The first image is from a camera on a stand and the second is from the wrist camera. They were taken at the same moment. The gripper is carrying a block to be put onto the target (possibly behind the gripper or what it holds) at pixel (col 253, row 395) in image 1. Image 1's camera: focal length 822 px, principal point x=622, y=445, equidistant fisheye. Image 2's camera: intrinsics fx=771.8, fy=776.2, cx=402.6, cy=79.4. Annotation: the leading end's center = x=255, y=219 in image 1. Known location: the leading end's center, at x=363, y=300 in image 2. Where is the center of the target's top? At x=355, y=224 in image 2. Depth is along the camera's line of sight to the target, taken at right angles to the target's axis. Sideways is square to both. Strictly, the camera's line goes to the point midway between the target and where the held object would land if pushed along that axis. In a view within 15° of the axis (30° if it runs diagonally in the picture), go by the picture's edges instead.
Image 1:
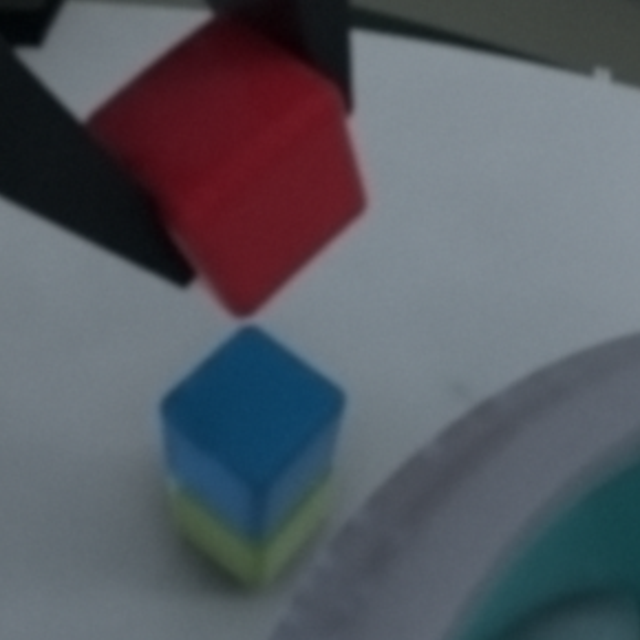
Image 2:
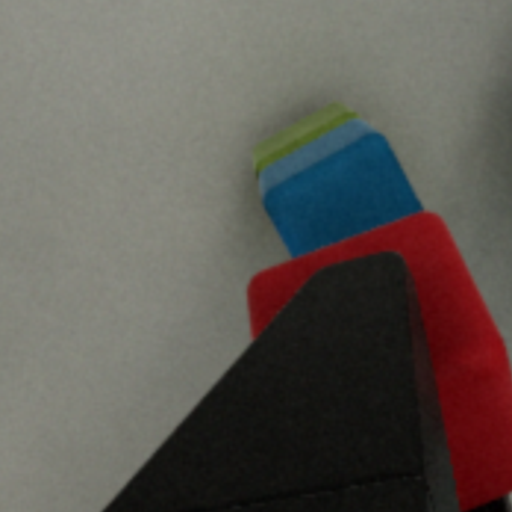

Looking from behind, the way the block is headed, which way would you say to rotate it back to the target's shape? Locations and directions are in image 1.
Counterclockwise.

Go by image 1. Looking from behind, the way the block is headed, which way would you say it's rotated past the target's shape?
Clockwise.

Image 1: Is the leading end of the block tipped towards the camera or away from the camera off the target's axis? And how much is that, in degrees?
12° away

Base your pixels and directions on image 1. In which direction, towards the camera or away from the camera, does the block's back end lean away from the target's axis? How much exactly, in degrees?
12° towards

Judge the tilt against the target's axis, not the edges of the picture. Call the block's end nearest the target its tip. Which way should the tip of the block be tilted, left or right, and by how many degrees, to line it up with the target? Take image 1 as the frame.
Left, 19 degrees

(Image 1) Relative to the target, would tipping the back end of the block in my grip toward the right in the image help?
Yes

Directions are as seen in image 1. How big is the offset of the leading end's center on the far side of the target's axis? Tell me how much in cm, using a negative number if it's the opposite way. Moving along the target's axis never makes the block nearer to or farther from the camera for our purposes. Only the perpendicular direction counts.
0.45

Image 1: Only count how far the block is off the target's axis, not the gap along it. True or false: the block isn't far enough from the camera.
False
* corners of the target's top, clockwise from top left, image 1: x=155, y=400, x=250, y=315, x=350, y=390, x=260, y=485
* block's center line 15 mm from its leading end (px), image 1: x=224, y=156
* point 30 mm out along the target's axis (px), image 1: x=262, y=281
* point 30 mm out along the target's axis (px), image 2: x=387, y=277
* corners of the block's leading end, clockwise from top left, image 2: x=242, y=269, x=433, y=199, x=469, y=326, x=300, y=392
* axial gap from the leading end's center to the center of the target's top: 3.82 cm
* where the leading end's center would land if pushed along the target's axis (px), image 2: x=328, y=227
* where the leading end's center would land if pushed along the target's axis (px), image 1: x=243, y=373

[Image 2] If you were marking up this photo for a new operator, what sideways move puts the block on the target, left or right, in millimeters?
Right, 4.4 mm
